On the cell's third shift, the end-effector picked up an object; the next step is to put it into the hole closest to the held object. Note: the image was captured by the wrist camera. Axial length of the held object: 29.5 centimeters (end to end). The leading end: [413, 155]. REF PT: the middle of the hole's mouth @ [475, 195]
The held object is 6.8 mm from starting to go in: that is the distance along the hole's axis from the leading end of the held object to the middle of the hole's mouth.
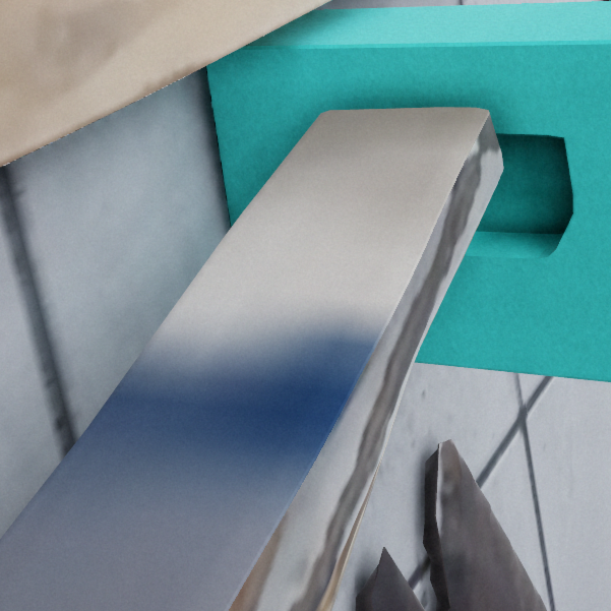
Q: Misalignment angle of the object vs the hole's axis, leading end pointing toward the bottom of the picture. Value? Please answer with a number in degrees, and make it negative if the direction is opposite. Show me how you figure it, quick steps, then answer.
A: Leading end at [413, 155]
50 mm back along its center line: [313, 337]
If it were straight, that would be at [279, 260]
The difference has a component of 76.8 px toward the bottom of the picture
At about 6.12 px/mm, that's 76.8 / 6.12 = 12.5 mm
Its rear end leans asin(12.5 / 50) = 14° that way, so its leading end points toward the top of the picture
So: -14
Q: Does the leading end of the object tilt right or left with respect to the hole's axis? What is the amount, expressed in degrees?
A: 5° left
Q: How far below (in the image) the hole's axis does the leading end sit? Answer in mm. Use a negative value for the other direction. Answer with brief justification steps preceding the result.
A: Leading end at [413, 155], hole at [475, 195]
Gap along the axis ≈ 6.8 mm
Pushed straight in, it lands at [427, 144]
Its miss has a component of 42.6 px toward the top of the picture
Scale that way ≈ 5.14 px/mm
Offset = 42.6 / 5.14 = 8.3 mm
So: -8.3
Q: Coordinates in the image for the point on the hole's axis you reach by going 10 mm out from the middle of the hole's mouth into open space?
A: [455, 213]
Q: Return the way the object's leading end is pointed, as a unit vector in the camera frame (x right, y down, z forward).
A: [0.33, -0.56, 0.76]
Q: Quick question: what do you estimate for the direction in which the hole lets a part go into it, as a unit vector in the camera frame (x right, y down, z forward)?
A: [0.43, -0.32, 0.84]
